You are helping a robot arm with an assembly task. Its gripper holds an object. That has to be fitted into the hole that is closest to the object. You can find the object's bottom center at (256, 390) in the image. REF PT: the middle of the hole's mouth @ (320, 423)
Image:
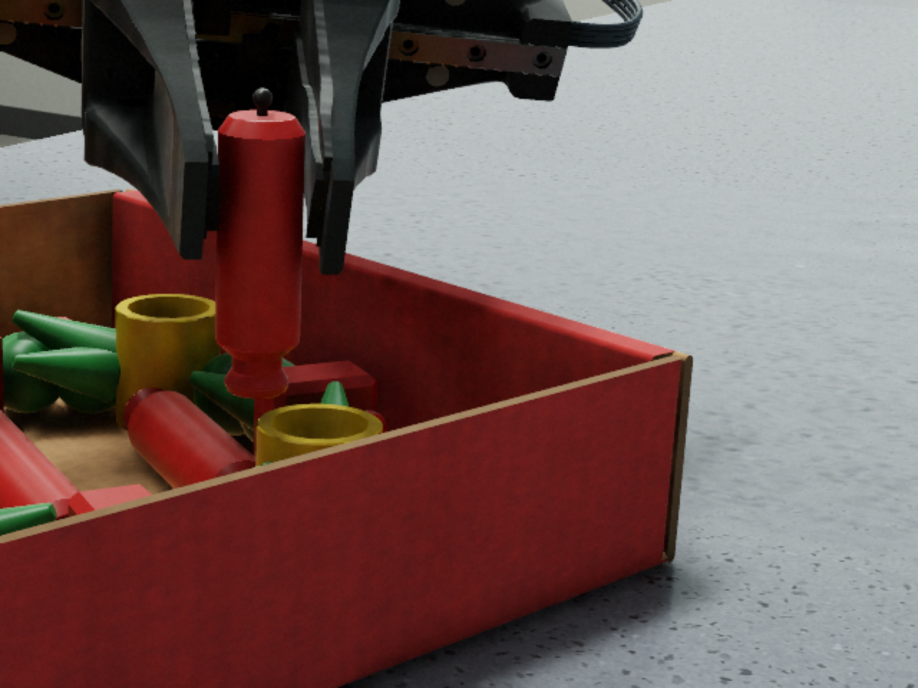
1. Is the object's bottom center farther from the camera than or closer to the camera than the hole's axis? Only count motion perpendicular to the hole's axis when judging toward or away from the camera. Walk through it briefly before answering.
Bottom at (256, 390), hole at (320, 423)
Gap along the axis ≈ 5.1 mm
Pushed straight in, it lands at (256, 415)
Its miss has a component of 6.6 px farther from the camera
Scale that way ≈ 1.67 px/mm
Offset = 6.6 / 1.67 = 4.0 mm
Answer: Farther
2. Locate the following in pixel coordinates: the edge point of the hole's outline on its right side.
(369, 424)
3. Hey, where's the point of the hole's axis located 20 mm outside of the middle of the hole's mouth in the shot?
(322, 322)
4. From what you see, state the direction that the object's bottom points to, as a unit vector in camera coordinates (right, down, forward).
[-0.05, 0.96, 0.28]
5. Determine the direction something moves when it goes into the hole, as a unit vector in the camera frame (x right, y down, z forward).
[-0.04, 0.96, 0.28]
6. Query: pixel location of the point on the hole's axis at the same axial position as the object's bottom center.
(320, 397)
